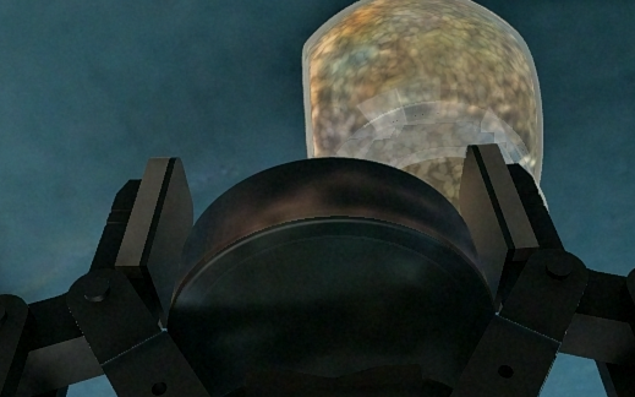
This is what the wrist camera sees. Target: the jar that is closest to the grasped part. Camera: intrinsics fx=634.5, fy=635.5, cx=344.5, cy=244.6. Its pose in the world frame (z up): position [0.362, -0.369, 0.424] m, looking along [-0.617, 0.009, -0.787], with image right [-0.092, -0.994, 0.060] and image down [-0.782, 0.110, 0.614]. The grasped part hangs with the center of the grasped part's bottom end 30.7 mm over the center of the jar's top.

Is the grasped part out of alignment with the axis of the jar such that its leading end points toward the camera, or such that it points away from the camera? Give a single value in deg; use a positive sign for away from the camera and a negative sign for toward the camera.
0.5
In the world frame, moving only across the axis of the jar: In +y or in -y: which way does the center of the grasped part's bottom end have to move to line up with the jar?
-y
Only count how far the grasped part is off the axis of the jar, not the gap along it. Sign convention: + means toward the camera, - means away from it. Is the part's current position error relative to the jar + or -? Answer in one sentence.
The error is +.
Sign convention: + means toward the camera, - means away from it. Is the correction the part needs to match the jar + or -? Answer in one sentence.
The correction is -.
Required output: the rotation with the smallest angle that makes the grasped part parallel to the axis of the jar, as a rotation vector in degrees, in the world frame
[0, 0, 0]
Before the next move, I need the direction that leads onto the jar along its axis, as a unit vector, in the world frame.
[0.00, 0.00, -1.00]
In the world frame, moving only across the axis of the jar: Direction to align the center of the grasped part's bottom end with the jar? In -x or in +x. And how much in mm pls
-x, 16.4 mm
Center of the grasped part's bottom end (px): (330, 284)
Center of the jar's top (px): (439, 243)
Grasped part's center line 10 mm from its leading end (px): (331, 316)
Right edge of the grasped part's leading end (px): (476, 258)
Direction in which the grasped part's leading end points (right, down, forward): [-0.06, -0.61, 0.79]
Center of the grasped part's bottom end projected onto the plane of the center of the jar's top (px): (325, 206)
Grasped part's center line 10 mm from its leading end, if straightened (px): (332, 316)
